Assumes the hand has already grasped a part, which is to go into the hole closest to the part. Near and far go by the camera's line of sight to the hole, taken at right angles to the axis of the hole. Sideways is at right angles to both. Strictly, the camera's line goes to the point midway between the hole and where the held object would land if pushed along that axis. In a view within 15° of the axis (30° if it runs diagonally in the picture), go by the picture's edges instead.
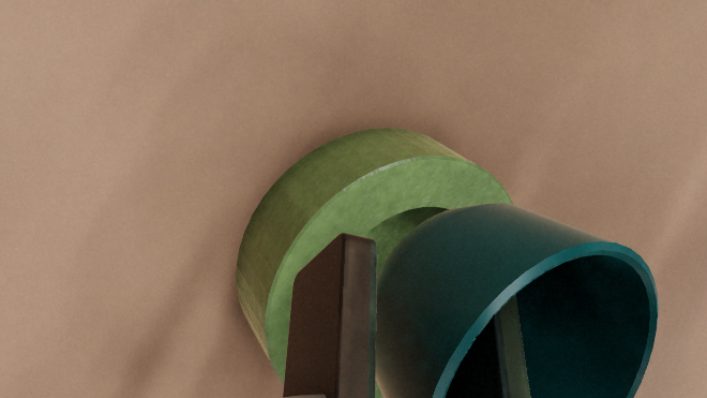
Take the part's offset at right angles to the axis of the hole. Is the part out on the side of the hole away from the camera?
No

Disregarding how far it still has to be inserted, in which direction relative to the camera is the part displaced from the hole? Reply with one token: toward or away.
toward

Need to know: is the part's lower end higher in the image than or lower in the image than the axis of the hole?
Higher

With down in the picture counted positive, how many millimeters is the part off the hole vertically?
-8.1 mm

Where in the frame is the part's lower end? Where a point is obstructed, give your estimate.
[448, 284]

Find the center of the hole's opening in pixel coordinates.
[411, 288]

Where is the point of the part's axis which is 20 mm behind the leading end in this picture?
[491, 323]

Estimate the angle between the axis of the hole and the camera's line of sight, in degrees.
42.3

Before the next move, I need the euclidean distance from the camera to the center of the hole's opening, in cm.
22.2 cm

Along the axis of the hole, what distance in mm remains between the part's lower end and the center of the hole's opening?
43.0 mm

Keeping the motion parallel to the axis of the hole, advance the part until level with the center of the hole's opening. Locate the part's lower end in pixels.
[377, 220]
